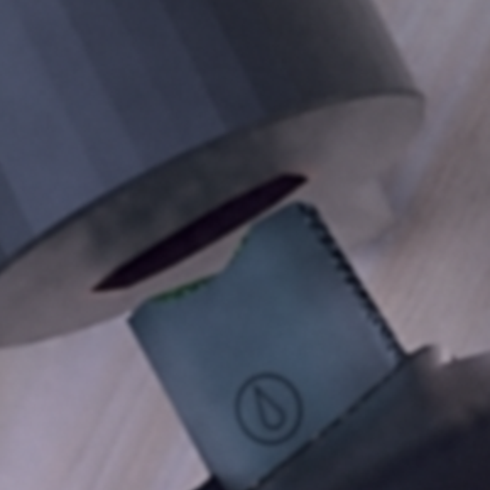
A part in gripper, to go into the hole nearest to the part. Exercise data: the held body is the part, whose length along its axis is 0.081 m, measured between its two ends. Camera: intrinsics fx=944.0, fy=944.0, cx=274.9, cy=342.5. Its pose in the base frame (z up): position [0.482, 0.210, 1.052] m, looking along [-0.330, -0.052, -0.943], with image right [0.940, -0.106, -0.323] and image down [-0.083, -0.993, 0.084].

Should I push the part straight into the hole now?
Not yet. Swing the part's back end 3° left and 4° to the far side, pivoting on its leading end. Shift the part 1 mm left and 1 mm to the near side. Then push it straight in.
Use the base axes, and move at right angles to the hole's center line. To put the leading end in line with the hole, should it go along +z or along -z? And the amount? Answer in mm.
+z, 1 mm
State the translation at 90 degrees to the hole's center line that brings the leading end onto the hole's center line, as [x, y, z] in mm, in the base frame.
[-0.3, -0.1, 1.2]
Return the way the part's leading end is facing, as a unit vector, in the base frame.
[-0.44, 0.90, -0.04]
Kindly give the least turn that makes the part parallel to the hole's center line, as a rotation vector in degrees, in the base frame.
[2, 1, -4]
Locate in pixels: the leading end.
x=220, y=263
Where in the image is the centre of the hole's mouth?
x=199, y=235
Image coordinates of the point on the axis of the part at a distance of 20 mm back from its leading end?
x=311, y=421
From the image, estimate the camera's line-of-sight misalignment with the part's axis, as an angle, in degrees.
76°
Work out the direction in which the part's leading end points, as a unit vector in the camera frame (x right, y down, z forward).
[-0.50, -0.86, 0.14]
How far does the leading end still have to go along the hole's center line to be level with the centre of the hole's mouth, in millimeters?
4 mm
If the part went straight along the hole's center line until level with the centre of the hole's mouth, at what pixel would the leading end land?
x=205, y=234
